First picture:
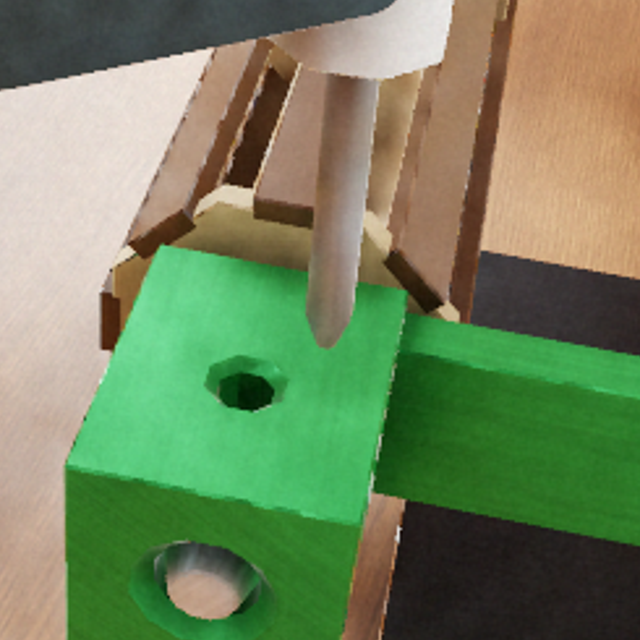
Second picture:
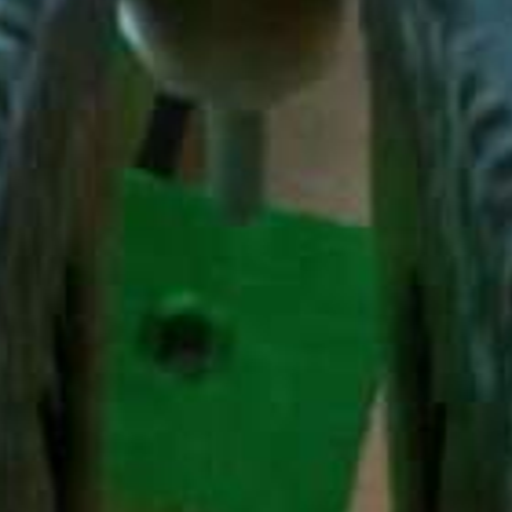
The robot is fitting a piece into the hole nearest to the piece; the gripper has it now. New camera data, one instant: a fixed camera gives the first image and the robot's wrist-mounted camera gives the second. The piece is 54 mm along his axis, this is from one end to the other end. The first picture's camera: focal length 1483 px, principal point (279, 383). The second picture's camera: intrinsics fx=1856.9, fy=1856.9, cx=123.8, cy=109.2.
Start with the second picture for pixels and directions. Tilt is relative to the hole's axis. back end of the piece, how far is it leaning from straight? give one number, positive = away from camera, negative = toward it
-2°
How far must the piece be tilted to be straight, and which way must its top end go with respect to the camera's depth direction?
2 degrees, top end away from the camera
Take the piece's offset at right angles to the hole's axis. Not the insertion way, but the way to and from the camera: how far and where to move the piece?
7 mm closer to the camera
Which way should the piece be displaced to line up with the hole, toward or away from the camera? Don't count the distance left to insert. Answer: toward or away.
toward
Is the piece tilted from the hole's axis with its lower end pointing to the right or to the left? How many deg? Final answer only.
Right, 1 deg
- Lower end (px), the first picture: (325, 345)
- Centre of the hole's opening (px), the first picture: (246, 383)
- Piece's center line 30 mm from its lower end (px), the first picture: (355, 57)
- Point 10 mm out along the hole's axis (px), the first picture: (254, 304)
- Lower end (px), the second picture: (239, 219)
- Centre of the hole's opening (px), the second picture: (185, 338)
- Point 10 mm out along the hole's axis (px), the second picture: (183, 288)
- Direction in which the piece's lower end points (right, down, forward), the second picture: [0.06, 0.47, 0.88]
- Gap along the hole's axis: 9 mm
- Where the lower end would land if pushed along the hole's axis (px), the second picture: (238, 266)
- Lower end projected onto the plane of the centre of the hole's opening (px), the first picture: (315, 414)
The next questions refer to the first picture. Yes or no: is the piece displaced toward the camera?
Yes
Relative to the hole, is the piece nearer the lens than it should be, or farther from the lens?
Nearer
